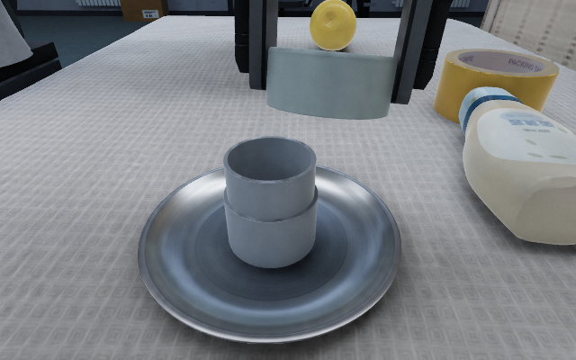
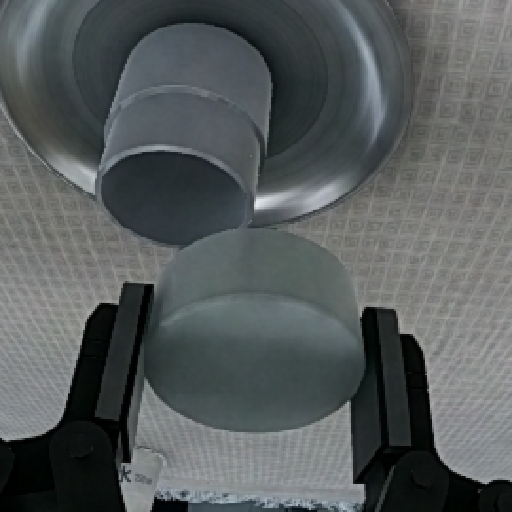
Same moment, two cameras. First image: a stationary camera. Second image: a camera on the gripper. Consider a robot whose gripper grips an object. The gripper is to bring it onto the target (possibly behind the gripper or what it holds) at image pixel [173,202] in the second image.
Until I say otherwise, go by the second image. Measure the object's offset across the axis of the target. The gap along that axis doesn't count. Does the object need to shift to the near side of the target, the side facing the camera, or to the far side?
near

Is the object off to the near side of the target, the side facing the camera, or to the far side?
far

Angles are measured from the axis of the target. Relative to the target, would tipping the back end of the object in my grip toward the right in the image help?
No

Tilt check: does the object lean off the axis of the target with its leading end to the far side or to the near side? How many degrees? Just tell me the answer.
14 degrees to the far side

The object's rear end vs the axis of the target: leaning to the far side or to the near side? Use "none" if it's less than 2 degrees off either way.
near side

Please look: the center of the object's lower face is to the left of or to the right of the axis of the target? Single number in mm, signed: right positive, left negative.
+25.5

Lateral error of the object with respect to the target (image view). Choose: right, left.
Right
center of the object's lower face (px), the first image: (326, 107)
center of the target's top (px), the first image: (270, 156)
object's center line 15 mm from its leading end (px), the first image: (330, 70)
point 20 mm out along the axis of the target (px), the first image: (269, 118)
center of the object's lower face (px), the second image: (255, 306)
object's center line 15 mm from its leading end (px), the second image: (254, 352)
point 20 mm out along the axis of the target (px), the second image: (161, 262)
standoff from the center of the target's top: 28.1 mm
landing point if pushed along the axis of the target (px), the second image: (263, 219)
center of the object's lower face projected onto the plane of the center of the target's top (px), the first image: (322, 163)

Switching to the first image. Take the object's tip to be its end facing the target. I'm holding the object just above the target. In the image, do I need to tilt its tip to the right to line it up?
Yes

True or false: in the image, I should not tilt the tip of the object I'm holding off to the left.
True
